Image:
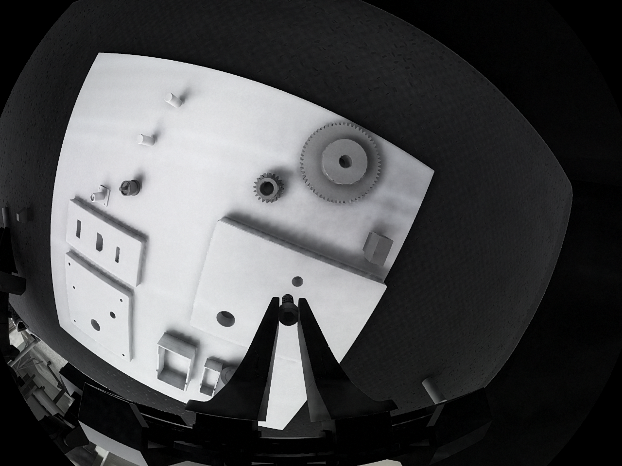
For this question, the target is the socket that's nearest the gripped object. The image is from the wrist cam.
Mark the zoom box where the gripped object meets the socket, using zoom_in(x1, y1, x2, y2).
zoom_in(240, 260, 340, 360)
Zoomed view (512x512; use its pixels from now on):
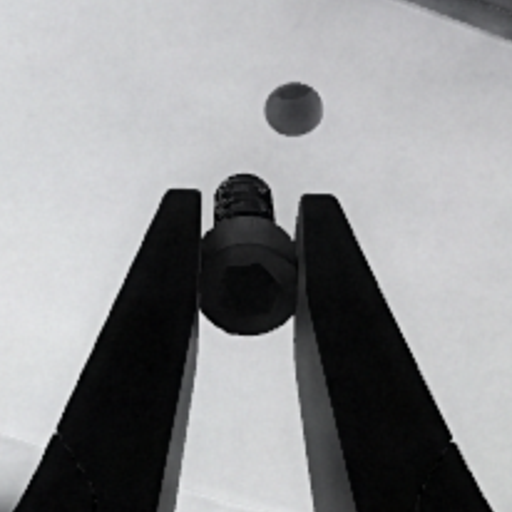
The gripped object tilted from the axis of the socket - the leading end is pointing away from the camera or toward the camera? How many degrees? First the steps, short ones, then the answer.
Leading end at (243, 198)
20 mm back along its center line: (246, 260)
If it were straight, that would be at (244, 278)
The difference has a component of 17.3 px toward the camera
At about 6.91 px/mm, that's 17.3 / 6.91 = 2.5 mm
Its tail end leans asin(2.5 / 20) = 7° that way, so its leading end points away from the camera
Final answer: 7 deg away
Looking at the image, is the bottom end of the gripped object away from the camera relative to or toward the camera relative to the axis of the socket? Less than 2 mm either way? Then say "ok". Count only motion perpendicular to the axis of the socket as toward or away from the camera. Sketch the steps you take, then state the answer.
Leading end at (243, 198), socket at (294, 110)
Gap along the axis ≈ 24.6 mm
Pushed straight in, it lands at (242, 121)
Its miss has a component of 8.3 px away from the camera
Scale that way ≈ 5.82 px/mm
Offset = 8.3 / 5.82 = 1.4 mm
Final answer: ok
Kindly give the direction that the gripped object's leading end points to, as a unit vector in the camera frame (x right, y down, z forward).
[-0.12, -0.10, 0.99]
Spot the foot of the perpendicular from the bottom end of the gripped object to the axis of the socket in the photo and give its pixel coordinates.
(303, 186)
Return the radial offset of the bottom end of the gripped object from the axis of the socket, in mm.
8.3
